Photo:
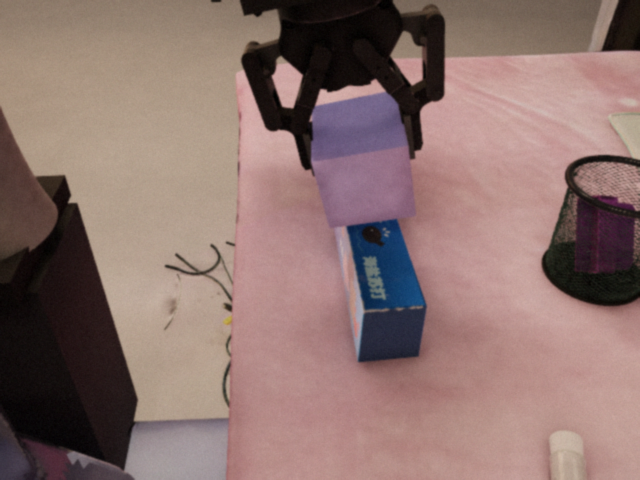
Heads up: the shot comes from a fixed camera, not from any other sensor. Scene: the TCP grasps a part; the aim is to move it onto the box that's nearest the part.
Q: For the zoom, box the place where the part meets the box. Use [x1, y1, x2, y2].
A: [200, 50, 550, 400]
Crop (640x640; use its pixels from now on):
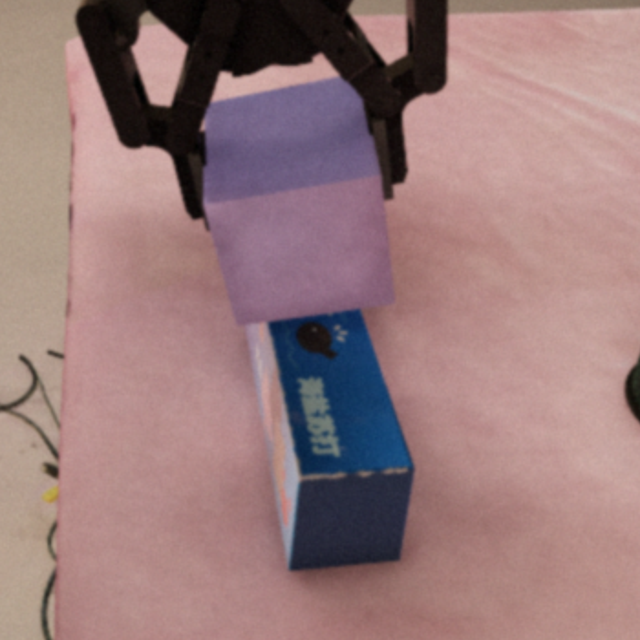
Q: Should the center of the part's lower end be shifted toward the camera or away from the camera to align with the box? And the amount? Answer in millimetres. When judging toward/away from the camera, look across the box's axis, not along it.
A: toward, 12.3 mm
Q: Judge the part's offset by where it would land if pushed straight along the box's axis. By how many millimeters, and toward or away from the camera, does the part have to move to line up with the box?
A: 12.3 mm toward the camera.
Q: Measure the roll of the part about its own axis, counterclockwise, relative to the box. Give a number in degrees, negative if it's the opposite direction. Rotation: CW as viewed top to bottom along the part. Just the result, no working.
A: -6
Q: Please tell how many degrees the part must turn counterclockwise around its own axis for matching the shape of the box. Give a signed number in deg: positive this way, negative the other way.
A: 6
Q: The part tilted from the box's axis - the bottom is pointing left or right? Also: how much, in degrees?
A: right, 11°
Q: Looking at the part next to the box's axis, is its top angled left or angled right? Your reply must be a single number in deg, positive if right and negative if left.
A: -11
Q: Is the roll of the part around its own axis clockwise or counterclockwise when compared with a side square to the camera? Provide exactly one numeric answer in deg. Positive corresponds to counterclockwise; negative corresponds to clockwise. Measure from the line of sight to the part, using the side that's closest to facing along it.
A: -4
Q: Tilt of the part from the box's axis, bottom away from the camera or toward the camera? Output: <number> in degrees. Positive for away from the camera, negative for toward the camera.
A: 12
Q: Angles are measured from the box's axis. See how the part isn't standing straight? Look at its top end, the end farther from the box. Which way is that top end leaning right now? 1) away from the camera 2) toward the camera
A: 2
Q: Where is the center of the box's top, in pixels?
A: x=313, y=312
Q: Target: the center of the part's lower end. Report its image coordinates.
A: x=310, y=260
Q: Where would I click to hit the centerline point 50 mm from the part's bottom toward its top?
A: x=294, y=175
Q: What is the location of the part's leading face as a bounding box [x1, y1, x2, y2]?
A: [235, 199, 395, 327]
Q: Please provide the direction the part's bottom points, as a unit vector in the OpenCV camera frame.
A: [0.20, 0.66, 0.72]
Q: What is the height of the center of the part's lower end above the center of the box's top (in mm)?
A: 20.0 mm
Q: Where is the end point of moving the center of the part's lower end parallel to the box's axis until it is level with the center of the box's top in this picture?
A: x=308, y=296
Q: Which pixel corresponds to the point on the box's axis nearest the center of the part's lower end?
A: x=316, y=275
